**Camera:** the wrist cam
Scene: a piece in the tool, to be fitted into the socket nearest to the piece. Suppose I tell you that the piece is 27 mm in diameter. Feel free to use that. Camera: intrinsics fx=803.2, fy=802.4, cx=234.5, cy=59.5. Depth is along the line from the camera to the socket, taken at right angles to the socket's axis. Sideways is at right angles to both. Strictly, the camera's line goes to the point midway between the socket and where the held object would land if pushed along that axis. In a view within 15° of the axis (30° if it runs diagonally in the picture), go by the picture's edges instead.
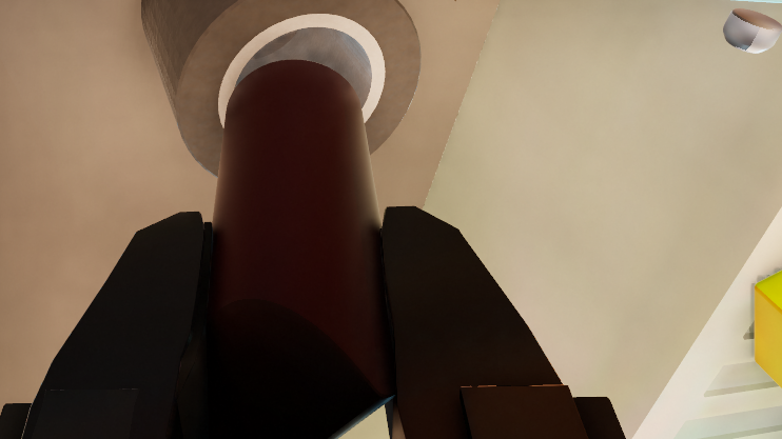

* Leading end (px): (293, 117)
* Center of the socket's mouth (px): (303, 91)
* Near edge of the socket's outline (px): (272, 39)
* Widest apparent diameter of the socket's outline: 147 px
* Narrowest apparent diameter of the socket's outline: 114 px
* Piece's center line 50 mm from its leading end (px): (297, 300)
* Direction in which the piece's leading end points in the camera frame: [0.05, -0.46, 0.89]
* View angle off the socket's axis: 39°
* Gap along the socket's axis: 7.9 mm
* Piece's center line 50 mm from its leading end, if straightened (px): (404, 309)
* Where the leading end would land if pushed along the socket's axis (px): (281, 96)
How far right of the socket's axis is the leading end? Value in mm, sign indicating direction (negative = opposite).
-4.4
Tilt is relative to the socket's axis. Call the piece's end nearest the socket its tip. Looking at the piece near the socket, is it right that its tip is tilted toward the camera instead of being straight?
No
